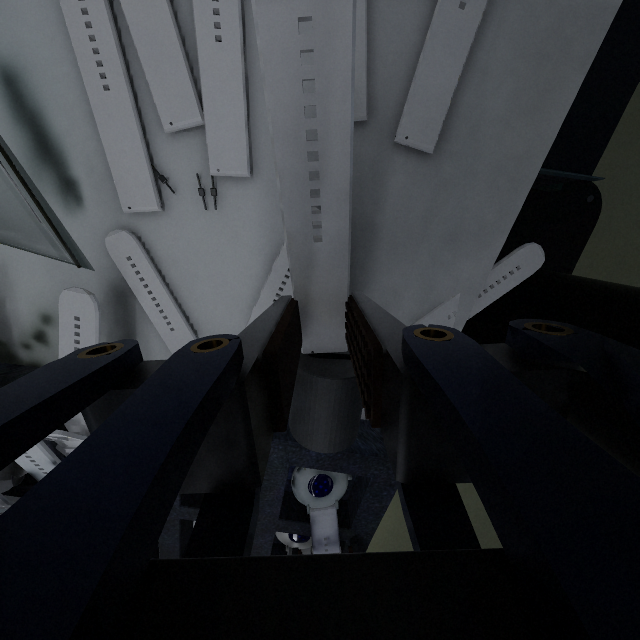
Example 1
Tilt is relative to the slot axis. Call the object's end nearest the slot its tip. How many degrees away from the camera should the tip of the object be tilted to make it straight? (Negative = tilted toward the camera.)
-20°
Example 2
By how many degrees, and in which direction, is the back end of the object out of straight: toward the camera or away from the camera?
20°, toward the camera
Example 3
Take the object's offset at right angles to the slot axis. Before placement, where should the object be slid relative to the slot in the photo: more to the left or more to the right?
It should be slid more to the right.
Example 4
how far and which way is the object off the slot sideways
3.6 mm left
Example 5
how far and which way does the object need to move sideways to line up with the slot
3.6 mm right
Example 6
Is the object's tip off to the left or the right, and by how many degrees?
The right, 6°
